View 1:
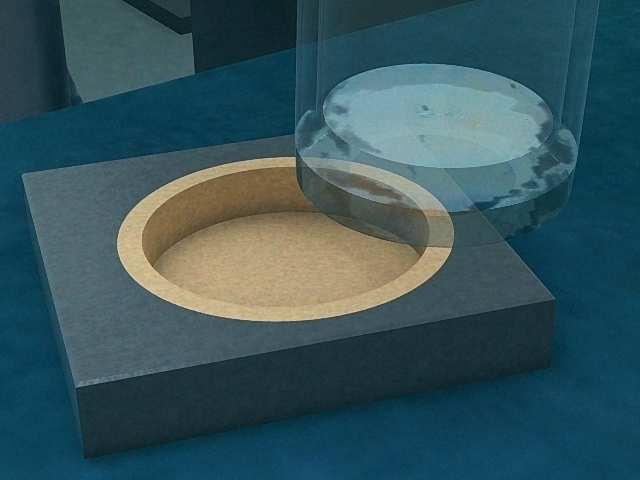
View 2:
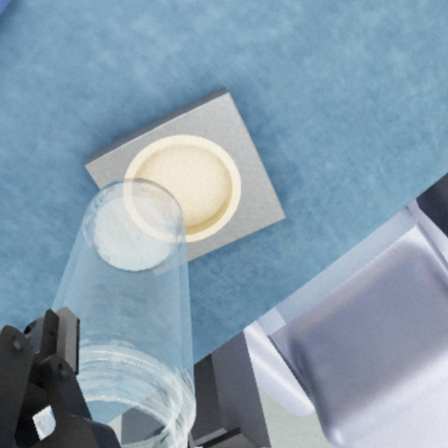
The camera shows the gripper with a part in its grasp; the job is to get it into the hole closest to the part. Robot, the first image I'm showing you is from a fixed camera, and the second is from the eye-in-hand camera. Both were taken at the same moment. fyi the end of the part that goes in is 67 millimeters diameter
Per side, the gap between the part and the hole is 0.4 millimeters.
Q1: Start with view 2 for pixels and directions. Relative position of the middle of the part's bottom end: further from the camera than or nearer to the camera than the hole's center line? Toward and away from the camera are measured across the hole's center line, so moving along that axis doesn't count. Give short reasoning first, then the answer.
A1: View 2: leading end at (134, 223), hole at (182, 191)
View 1: leading end at (432, 175), hole at (285, 230)
Let g be the gap along the axis, d the offset away from view 2's camera, and s the offset to the right in view 2
s ≈ -33.7 mm
In view 2 it looks 14.7 mm out along the axis: 0.41 g + 0.9 d + 0.11 s = 14.7
In view 1 it looks 11.9 mm out along the axis: 0.88 g + 0.48 d + 0.07 s = 11.9
Solving: g = 6.7 mm, d = 17.4 mm
So: further
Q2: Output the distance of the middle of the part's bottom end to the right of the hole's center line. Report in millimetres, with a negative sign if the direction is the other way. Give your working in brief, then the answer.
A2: Leading end at (134, 223), hole at (182, 191)
Gap along the axis ≈ 7.0 mm
Pushed straight in, it lands at (134, 218)
Its miss has a component of 50.0 px to the left
Scale that way ≈ 1.48 px/mm
Offset = 50.0 / 1.48 = 33.8 mm
So: -33.8
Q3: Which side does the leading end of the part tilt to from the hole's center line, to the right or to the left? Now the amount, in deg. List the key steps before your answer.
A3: Leading end at (134, 223)
50 mm back along its center line: (129, 260)
If it were straight, that would be at (134, 262)
The difference has a component of 4.1 px to the left
At about 1.71 px/mm, that's 4.1 / 1.71 = 2.4 mm
Its tail end leans asin(2.4 / 50) = 3° that way, so its leading end points to the right
So: 3° right
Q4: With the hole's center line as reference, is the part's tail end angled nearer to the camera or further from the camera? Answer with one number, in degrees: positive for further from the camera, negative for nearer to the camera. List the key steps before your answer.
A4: Leading end at (134, 223)
50 mm back along its center line: (129, 260)
If it were straight, that would be at (134, 262)
The difference has a component of 3.0 px nearer to the camera
At about 1.45 px/mm, that's 3.0 / 1.45 = 2.1 mm
Its tail end leans asin(2.1 / 50) = 2° that way, so its leading end points further from the camera
So: -2
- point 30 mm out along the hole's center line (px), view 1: (281, 114)
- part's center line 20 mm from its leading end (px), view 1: (438, 101)
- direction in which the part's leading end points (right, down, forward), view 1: [-0.02, 0.85, 0.53]
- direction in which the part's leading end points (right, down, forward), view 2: [0.05, -0.57, 0.82]
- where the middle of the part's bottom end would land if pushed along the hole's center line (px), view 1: (432, 201)
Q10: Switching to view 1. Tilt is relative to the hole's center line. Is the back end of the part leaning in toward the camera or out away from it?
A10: toward
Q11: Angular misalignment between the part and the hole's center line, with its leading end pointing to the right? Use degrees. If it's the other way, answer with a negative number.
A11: -3
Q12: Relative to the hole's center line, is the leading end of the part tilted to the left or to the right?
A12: left
